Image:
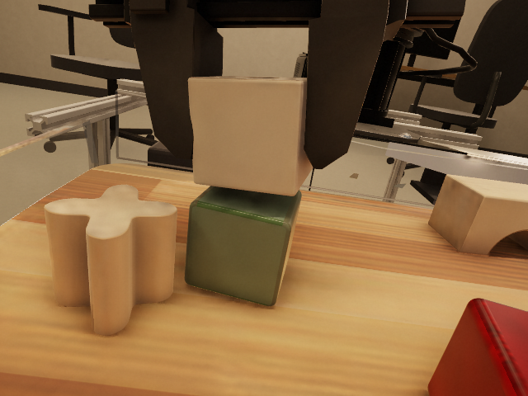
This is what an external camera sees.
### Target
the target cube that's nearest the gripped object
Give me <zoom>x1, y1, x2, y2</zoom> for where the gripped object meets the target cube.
<zoom>100, 0, 330, 230</zoom>
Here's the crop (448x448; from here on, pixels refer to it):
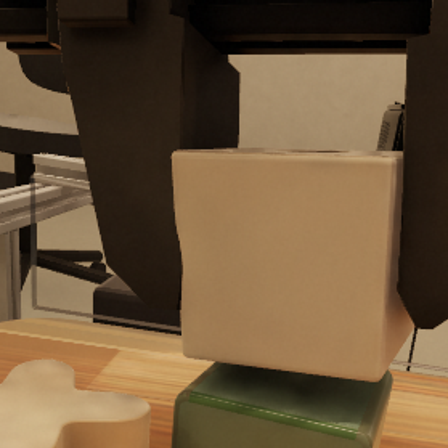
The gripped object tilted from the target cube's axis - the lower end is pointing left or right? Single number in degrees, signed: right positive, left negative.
+8
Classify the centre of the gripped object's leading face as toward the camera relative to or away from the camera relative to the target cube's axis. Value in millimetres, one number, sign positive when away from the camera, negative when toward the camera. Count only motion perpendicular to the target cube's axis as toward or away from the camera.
+3
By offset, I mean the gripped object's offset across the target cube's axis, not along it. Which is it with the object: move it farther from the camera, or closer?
Move it closer to the camera, 3 mm.
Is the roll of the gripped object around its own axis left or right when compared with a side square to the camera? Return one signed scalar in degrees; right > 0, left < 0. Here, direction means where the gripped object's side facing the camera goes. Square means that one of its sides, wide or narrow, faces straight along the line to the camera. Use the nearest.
-18
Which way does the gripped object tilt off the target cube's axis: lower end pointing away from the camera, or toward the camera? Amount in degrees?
1° toward
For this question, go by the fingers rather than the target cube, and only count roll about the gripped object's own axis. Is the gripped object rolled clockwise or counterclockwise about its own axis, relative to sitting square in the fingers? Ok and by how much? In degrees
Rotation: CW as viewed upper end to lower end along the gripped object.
6° clockwise
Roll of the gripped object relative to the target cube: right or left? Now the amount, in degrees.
6° left
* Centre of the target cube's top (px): (296, 377)
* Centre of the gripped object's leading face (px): (308, 342)
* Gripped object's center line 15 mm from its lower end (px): (309, 249)
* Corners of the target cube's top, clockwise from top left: (173, 390), (240, 334), (394, 367), (372, 436)
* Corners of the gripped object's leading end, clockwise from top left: (180, 359), (256, 312), (416, 328), (379, 384)
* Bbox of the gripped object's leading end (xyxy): [180, 312, 416, 384]
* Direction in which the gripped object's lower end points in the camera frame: [-0.02, 0.93, 0.36]
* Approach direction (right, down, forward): [-0.15, 0.91, 0.38]
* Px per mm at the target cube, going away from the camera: 2.3
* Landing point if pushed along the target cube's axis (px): (303, 371)
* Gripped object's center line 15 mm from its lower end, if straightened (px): (322, 250)
